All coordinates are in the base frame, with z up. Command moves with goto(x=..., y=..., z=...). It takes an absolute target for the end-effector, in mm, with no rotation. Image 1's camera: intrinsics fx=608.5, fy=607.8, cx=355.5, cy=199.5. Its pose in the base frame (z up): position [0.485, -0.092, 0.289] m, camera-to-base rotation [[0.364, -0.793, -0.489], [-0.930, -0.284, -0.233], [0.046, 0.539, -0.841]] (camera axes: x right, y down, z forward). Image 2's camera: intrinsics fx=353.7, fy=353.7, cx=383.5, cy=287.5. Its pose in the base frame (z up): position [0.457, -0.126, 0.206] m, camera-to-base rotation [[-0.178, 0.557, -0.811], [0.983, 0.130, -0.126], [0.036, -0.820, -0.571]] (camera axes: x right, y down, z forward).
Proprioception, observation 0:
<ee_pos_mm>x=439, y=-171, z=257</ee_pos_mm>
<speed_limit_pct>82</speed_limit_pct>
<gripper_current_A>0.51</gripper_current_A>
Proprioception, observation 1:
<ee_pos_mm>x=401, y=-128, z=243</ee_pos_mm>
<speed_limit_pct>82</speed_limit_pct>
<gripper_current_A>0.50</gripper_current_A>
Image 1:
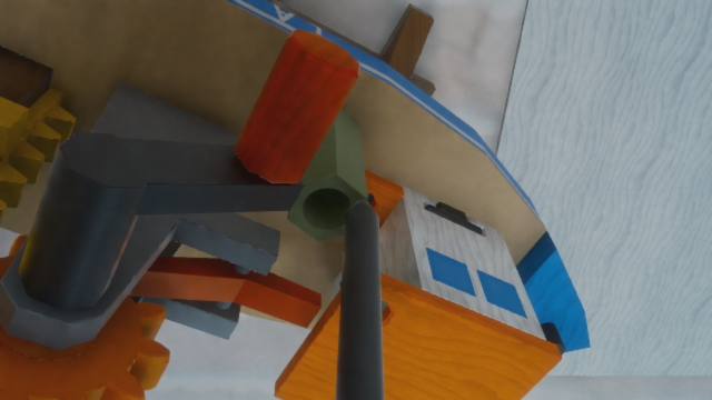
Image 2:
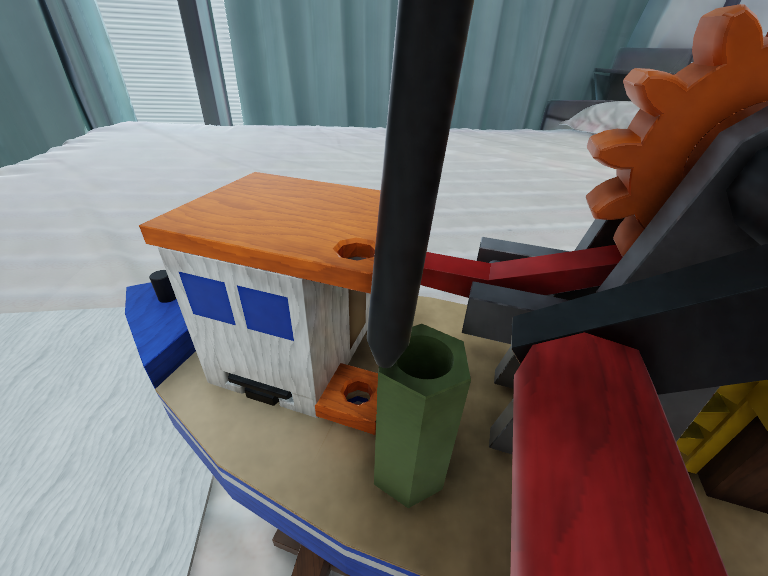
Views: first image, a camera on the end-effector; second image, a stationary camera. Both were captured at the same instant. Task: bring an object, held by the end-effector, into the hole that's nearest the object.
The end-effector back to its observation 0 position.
goto(x=439, y=-171, z=257)
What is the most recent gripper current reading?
0.50 A
